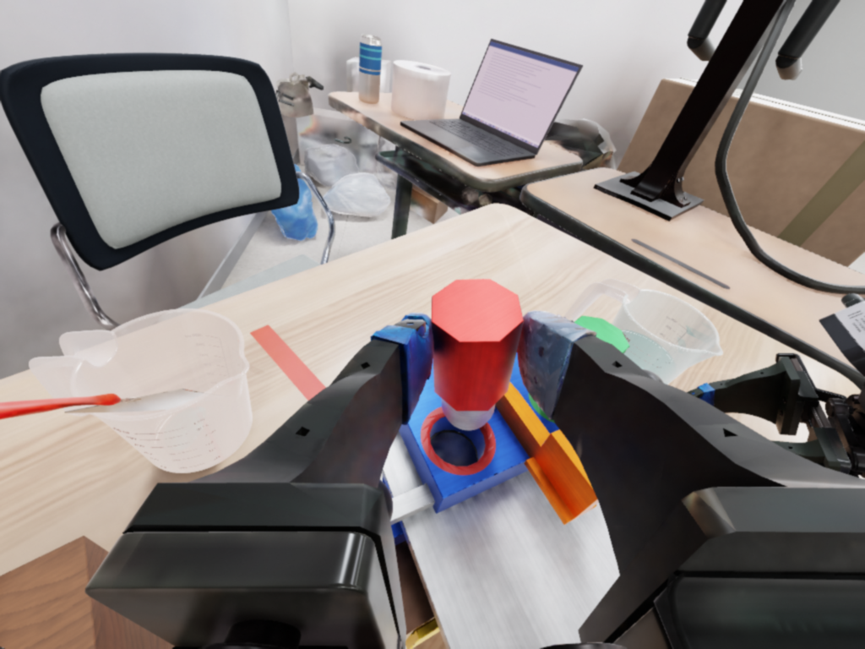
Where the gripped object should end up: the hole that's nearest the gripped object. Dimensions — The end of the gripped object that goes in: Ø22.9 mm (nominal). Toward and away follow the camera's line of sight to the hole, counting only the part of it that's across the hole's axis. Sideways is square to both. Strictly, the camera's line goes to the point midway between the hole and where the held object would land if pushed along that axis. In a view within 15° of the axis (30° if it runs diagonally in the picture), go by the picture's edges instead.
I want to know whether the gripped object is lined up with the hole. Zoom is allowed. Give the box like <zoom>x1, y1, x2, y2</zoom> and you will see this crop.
<zoom>370, 260, 680, 570</zoom>
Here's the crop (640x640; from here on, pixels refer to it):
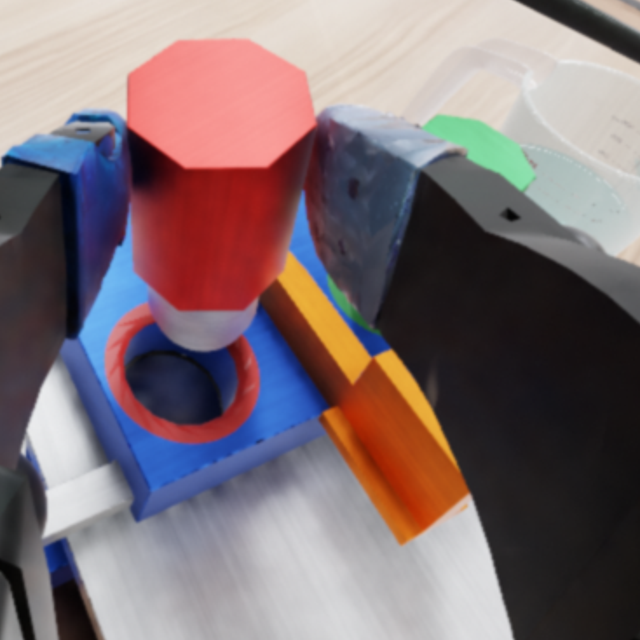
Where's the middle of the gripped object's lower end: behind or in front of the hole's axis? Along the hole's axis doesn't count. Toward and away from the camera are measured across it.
behind
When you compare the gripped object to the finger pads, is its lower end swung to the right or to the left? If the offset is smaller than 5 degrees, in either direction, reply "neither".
neither
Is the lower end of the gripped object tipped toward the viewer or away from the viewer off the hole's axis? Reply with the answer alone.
away
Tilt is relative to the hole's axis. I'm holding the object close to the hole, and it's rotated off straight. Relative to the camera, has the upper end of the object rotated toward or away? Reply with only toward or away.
toward
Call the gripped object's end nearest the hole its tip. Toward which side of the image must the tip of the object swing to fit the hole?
Left
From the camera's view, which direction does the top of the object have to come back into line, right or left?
Right
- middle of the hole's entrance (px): [182, 365]
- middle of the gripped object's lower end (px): [201, 307]
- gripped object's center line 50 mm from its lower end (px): [214, 155]
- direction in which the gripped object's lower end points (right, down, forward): [0.03, 0.68, 0.74]
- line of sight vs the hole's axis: 32.4 degrees
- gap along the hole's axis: 5 mm
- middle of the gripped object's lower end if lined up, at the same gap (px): [188, 351]
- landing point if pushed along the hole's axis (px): [195, 321]
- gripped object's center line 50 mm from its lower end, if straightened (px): [267, 141]
